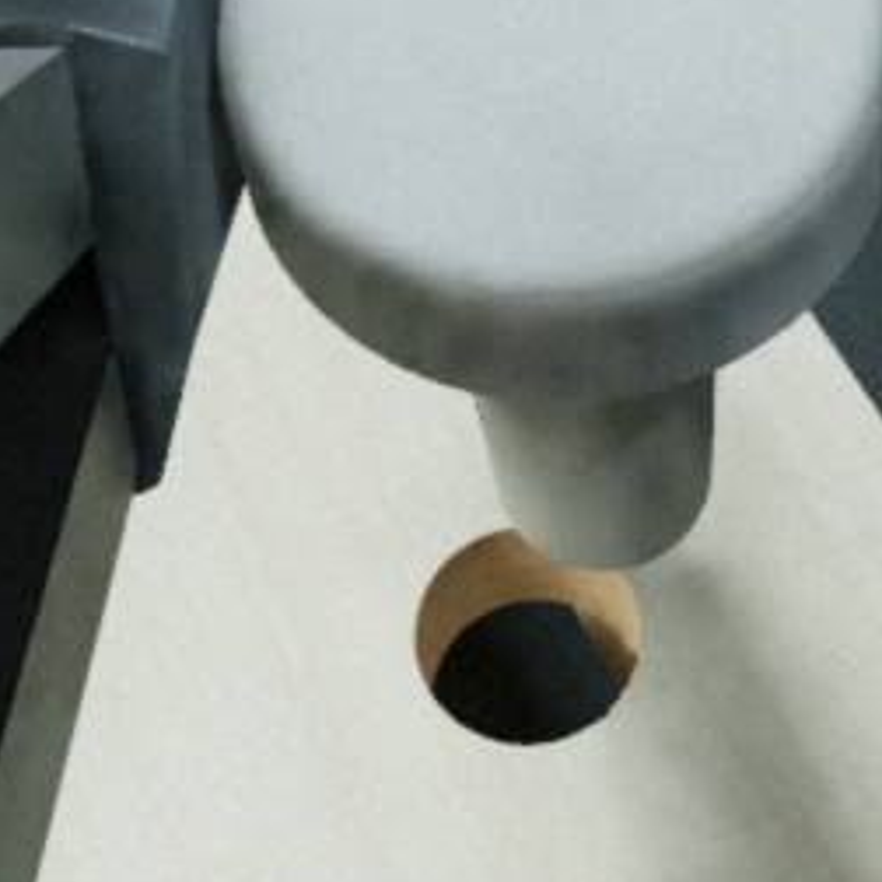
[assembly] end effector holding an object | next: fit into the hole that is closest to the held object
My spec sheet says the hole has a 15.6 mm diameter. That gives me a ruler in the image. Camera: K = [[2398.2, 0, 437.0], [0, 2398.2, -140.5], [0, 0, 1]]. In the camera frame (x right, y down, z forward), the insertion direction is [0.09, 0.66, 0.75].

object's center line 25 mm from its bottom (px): [584, 288]
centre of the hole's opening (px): [527, 632]
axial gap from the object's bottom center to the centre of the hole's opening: 12 mm
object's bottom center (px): [603, 469]
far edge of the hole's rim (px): [517, 526]
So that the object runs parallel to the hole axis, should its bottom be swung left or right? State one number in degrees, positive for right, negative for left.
-1
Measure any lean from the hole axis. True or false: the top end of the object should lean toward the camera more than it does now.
False
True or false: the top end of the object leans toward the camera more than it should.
True
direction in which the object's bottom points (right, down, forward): [0.10, 0.62, 0.78]
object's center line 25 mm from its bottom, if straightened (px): [588, 268]
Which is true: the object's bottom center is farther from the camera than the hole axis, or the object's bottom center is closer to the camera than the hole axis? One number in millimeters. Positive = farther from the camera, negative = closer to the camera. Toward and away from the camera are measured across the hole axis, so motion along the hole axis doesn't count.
5
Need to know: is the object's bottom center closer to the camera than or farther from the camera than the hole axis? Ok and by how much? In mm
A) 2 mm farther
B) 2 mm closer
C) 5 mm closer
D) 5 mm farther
D
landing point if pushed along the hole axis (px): [609, 551]
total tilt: 3 deg
